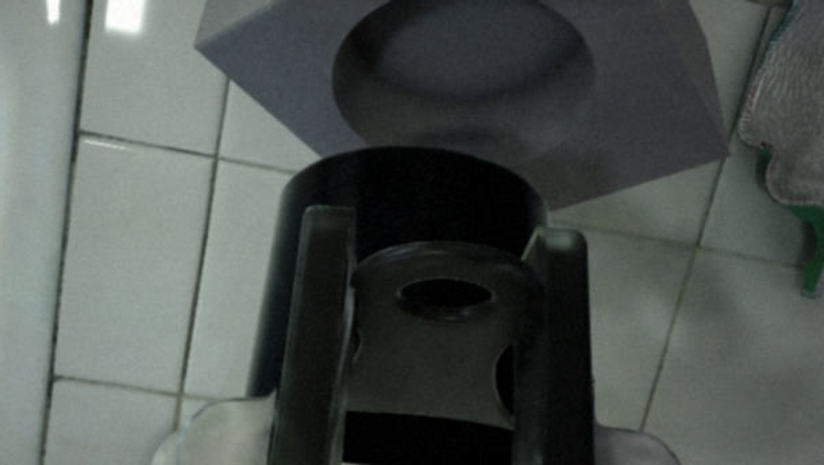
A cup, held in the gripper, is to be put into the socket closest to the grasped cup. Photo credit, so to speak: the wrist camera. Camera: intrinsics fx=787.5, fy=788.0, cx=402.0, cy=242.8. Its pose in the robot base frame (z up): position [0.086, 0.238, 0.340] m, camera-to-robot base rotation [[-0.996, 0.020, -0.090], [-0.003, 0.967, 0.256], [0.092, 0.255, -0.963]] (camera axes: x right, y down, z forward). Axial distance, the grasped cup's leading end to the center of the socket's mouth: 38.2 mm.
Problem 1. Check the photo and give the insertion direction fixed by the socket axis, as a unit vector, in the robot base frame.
[-0.13, -0.67, -0.73]
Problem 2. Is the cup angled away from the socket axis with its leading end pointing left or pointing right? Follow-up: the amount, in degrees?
0°
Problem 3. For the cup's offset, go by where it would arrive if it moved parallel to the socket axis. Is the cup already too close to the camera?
No
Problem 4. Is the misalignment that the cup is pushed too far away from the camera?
Yes
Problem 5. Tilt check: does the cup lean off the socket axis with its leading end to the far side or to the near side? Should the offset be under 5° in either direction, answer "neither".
near side
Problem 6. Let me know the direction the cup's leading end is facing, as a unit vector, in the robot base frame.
[-0.12, -0.78, -0.62]
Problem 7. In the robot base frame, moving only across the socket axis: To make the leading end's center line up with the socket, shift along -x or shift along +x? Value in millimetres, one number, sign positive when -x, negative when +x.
11.1
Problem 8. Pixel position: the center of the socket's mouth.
[462, 92]
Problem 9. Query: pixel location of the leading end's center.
[414, 210]
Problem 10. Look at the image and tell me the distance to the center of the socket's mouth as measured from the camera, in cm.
22.9 cm
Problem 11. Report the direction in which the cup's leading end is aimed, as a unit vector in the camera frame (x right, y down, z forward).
[0.07, -0.91, 0.41]
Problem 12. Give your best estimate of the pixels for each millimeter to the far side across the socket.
2.5
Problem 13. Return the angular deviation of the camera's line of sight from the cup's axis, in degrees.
63
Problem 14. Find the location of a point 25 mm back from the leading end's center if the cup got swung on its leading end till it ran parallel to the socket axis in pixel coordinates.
[408, 292]
